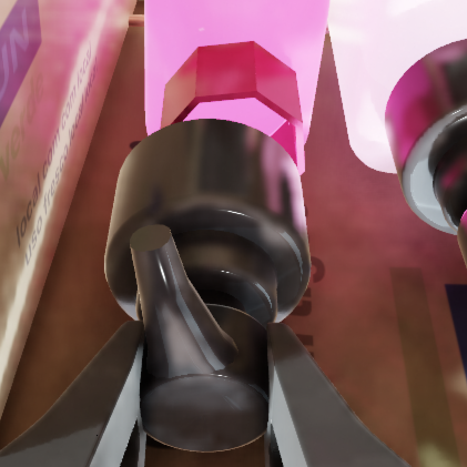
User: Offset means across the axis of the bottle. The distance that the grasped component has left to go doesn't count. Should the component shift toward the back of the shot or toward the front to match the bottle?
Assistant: Toward the front
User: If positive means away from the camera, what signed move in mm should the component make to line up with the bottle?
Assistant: -3.5 mm
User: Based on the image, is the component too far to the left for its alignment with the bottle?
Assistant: Yes
